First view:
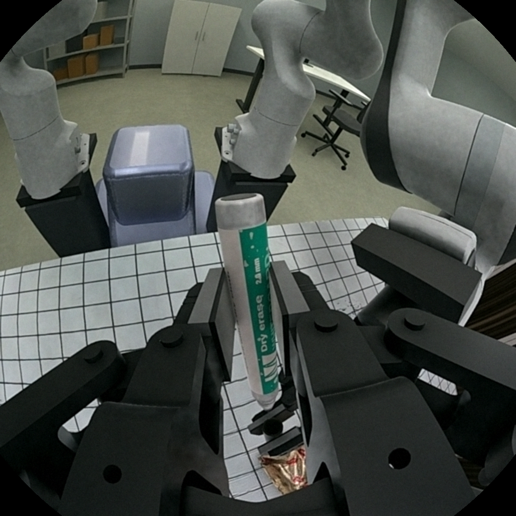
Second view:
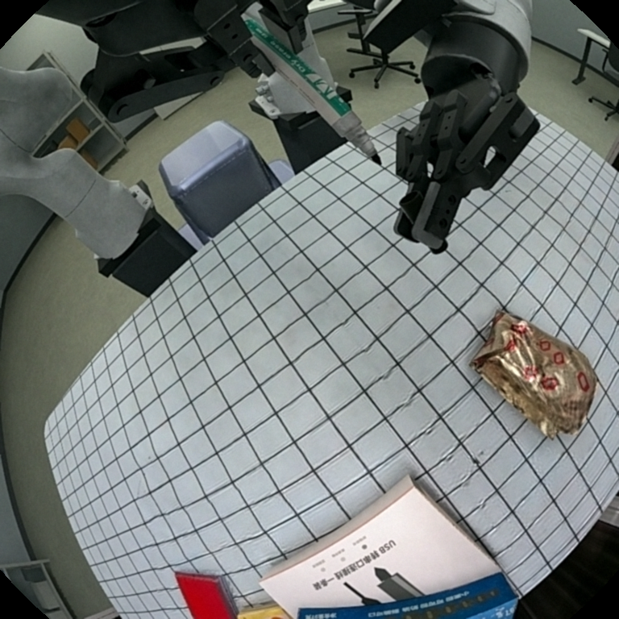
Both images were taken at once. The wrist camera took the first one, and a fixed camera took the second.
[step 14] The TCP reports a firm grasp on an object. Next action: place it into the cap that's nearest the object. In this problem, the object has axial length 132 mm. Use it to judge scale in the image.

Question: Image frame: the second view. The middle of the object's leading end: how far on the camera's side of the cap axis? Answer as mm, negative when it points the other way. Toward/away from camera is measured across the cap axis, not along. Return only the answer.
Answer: -2.0
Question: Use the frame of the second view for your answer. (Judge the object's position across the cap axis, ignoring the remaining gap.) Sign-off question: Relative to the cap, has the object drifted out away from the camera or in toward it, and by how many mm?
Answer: Out away from the camera, 2.0 mm
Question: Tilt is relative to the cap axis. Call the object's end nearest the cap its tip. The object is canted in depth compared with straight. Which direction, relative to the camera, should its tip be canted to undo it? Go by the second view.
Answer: Away from the camera
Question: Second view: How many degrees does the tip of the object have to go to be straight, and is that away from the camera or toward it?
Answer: 2°, away from the camera
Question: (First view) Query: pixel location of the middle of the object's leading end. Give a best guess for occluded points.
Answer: (268, 411)
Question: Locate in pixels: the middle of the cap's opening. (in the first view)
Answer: (272, 426)
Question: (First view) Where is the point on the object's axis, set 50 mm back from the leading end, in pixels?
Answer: (261, 368)
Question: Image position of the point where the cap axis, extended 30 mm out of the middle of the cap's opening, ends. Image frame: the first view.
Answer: (271, 411)
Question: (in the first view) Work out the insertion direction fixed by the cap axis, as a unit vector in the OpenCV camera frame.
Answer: [0.08, 0.89, 0.45]
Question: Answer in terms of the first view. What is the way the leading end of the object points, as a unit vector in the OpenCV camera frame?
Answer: [0.10, 0.90, 0.41]
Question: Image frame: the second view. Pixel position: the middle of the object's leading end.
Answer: (381, 164)
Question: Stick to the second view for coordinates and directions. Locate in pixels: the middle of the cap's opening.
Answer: (408, 197)
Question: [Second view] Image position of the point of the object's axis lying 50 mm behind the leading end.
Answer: (326, 102)
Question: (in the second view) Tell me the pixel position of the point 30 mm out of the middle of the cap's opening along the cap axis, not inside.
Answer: (381, 158)
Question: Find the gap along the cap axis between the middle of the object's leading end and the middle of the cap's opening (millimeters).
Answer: 26.7 mm
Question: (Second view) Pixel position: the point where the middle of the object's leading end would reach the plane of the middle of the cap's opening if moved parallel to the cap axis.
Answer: (405, 198)
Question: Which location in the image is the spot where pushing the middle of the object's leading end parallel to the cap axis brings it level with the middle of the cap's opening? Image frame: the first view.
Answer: (269, 424)
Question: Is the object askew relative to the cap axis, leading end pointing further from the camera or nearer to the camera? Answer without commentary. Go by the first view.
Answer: nearer
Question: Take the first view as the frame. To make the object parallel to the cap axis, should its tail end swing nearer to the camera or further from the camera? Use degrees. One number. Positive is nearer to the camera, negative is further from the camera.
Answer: 2
